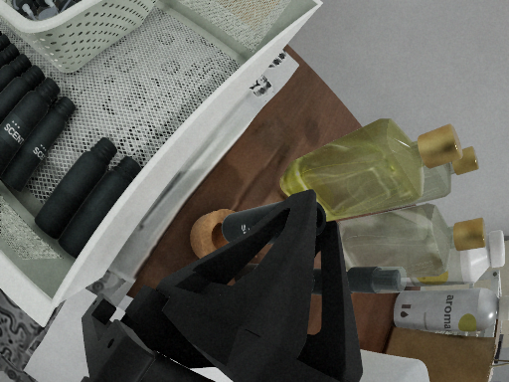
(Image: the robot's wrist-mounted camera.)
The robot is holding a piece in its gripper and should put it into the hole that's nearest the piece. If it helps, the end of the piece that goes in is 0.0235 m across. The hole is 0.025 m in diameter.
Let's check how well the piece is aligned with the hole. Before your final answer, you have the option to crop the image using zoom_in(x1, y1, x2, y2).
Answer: zoom_in(180, 190, 280, 290)
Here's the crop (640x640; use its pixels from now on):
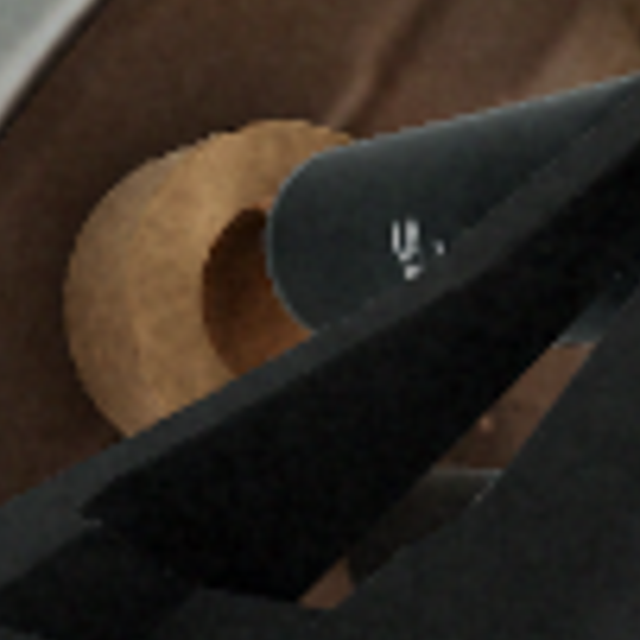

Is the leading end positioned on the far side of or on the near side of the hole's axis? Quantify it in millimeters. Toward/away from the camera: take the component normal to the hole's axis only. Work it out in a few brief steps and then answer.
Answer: Leading end at (349, 247), hole at (296, 297)
Gap along the axis ≈ 10.5 mm
Pushed straight in, it lands at (311, 255)
Its miss has a component of 22.4 px to the far side
Scale that way ≈ 7.4 px/mm
Offset = 22.4 / 7.4 = 3.0 mm
Final answer: 3.0 mm to the far side
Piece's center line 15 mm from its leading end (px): (416, 239)
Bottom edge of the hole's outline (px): (314, 398)
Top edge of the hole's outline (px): (278, 195)
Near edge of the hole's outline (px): (201, 313)
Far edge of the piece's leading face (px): (433, 233)
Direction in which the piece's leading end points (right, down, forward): [-0.55, 0.19, 0.82]
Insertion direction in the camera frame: [-0.52, 0.22, 0.83]
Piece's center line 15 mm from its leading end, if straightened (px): (412, 235)
